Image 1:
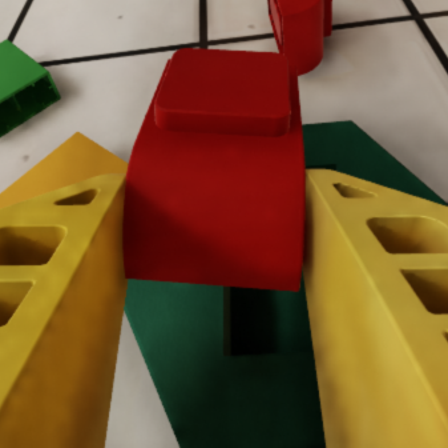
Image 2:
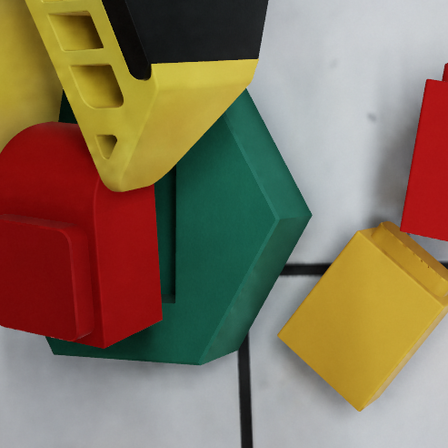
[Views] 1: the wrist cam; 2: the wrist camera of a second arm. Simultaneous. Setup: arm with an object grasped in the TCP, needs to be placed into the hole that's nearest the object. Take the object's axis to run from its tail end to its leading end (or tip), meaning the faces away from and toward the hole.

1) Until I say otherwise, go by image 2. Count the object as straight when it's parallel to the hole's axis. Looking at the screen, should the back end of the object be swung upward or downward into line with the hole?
upward

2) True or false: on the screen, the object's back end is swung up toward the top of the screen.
False

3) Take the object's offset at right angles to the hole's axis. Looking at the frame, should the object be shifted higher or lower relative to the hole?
Higher

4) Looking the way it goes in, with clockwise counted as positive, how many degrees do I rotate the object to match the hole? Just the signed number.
-4

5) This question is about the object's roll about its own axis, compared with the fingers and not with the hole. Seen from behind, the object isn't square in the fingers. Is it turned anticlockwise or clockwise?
clockwise

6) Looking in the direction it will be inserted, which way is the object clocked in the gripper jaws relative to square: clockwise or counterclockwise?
Clockwise

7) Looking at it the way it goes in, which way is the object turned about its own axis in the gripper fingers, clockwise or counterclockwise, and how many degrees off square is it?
6° clockwise

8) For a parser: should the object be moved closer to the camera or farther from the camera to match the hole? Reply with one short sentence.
It should be moved farther from the camera.

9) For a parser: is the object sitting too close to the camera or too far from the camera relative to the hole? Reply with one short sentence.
It is too close to the camera.

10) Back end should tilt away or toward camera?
toward
